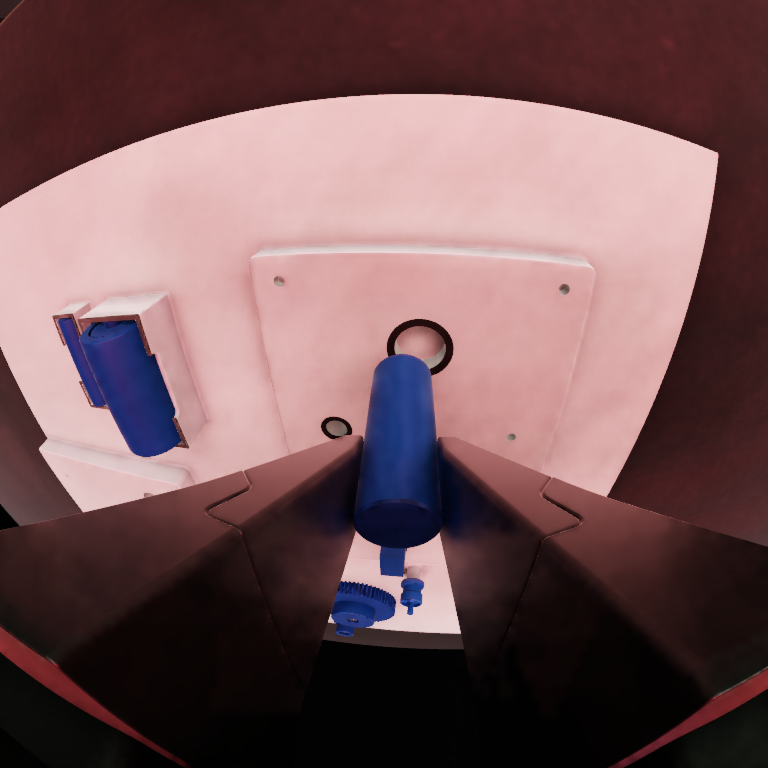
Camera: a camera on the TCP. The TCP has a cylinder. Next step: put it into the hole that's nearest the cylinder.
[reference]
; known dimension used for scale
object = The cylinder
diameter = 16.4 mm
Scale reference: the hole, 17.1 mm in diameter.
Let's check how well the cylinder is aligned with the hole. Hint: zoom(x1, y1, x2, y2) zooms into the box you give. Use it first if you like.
zoom(270, 250, 590, 570)
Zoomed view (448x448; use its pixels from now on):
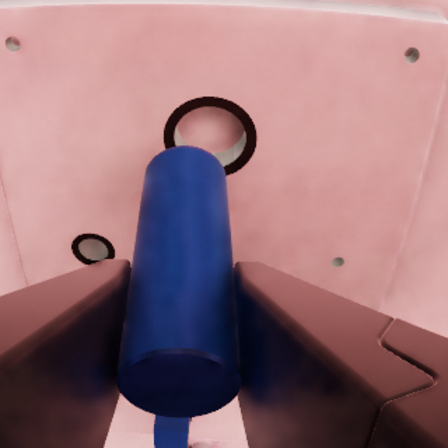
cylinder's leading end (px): (185, 179)
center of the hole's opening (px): (209, 139)
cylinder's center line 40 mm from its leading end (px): (180, 336)
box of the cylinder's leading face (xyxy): [144, 144, 225, 212]
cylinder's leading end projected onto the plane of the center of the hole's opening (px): (192, 128)

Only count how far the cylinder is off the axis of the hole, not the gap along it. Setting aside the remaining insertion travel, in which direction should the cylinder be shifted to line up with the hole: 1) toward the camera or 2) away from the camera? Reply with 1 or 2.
2

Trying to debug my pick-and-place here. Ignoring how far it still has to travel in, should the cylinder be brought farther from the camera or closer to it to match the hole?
Farther

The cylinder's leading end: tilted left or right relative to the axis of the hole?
left

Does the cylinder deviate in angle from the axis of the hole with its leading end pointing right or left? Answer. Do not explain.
left
